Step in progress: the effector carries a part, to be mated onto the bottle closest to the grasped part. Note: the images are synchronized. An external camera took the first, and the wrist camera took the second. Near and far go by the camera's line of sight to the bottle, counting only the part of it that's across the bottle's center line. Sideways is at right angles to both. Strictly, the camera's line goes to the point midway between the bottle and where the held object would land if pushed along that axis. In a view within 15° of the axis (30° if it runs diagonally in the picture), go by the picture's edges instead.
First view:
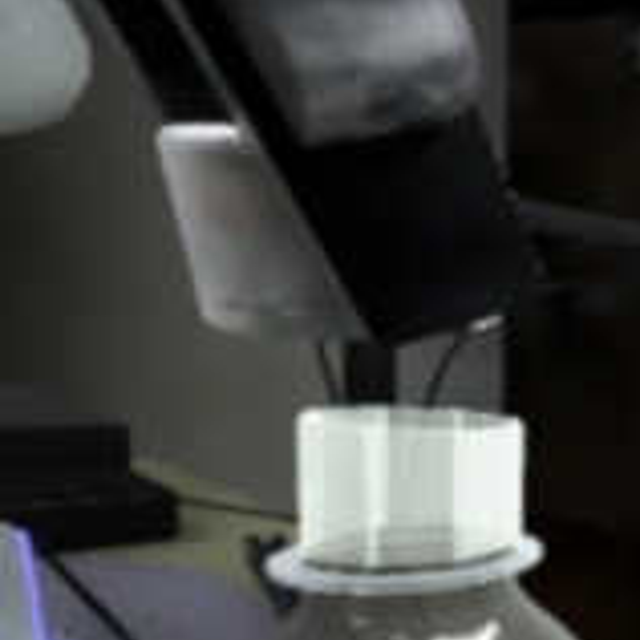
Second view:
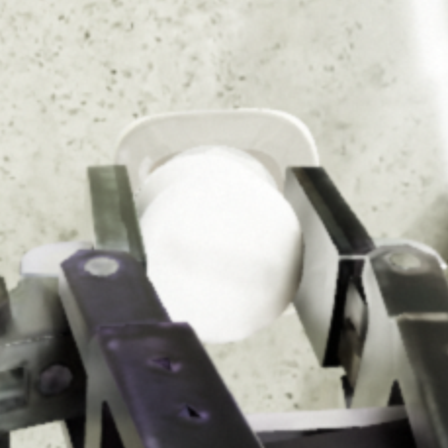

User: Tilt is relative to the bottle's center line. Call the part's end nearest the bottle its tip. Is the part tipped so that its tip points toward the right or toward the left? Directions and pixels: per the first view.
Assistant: Its tip points toward the right.

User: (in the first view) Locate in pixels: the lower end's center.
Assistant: x=367, y=315

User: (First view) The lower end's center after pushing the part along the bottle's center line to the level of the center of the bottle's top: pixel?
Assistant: x=368, y=414

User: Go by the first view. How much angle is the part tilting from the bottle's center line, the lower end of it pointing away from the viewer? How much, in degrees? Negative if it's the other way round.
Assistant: 11

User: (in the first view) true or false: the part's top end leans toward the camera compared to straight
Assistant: true

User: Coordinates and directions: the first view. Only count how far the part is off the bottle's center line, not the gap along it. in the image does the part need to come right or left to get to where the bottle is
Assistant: right

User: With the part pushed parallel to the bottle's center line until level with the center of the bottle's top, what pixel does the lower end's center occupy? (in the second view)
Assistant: x=202, y=233

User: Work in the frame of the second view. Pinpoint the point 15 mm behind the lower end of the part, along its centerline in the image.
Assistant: x=214, y=249

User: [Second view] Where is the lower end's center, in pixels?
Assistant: x=202, y=234

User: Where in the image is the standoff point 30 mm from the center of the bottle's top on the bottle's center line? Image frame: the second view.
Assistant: x=220, y=207

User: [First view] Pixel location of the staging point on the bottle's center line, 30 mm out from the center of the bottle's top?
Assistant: x=420, y=205

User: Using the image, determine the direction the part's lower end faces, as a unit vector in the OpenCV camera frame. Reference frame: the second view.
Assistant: [0.01, -0.01, 1.00]

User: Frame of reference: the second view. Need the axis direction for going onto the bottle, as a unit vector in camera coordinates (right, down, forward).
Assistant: [0.16, 0.16, 0.97]

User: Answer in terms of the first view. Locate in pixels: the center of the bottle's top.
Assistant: x=419, y=417

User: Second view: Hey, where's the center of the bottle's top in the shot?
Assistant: x=218, y=210
